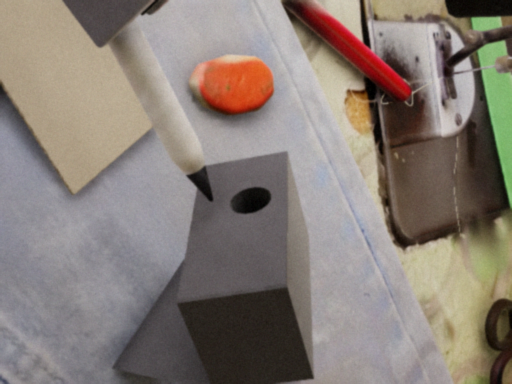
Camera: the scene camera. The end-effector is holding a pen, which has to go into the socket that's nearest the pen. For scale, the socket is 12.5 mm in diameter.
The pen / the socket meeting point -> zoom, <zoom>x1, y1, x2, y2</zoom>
<zoom>100, 80, 290, 270</zoom>
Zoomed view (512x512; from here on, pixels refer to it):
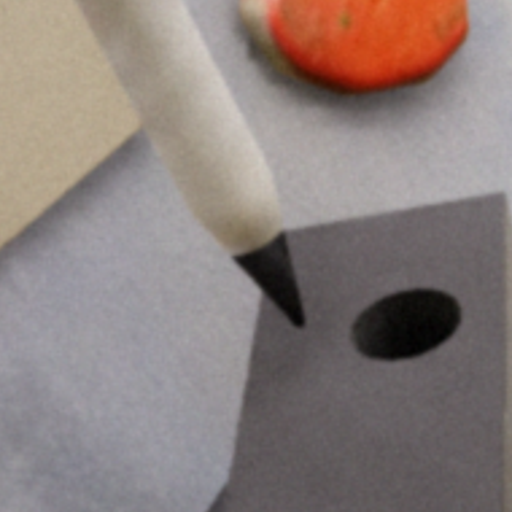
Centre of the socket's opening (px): x=405, y=323
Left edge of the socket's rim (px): x=350, y=341
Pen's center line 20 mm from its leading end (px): x=220, y=174
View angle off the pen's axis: 66°
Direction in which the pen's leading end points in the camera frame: [0.40, 0.81, 0.41]
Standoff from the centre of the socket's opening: 4 mm
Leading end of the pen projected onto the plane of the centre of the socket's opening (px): x=312, y=356
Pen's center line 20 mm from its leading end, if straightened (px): x=251, y=177

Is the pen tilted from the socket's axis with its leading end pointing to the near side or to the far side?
Near side

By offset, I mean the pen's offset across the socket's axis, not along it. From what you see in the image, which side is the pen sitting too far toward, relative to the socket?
The left

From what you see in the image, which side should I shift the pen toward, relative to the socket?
The right

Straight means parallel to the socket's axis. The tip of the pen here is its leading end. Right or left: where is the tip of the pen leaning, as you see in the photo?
right
